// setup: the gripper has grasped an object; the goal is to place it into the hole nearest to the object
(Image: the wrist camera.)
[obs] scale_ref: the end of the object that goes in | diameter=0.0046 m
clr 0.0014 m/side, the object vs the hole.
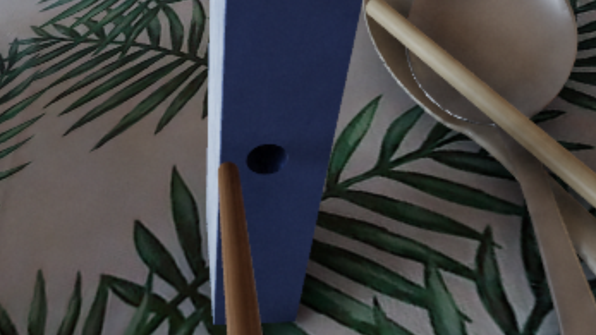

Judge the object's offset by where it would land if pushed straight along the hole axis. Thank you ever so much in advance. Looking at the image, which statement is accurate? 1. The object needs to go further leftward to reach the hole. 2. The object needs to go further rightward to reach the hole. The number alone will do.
2
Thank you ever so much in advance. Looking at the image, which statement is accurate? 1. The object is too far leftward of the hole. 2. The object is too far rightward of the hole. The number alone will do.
1
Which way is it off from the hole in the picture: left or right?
Left
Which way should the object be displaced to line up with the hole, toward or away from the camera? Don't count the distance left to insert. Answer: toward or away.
away
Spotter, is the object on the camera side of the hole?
Yes
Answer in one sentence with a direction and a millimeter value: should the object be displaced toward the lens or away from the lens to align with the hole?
It should be displaced 2.9 mm away from the lens.
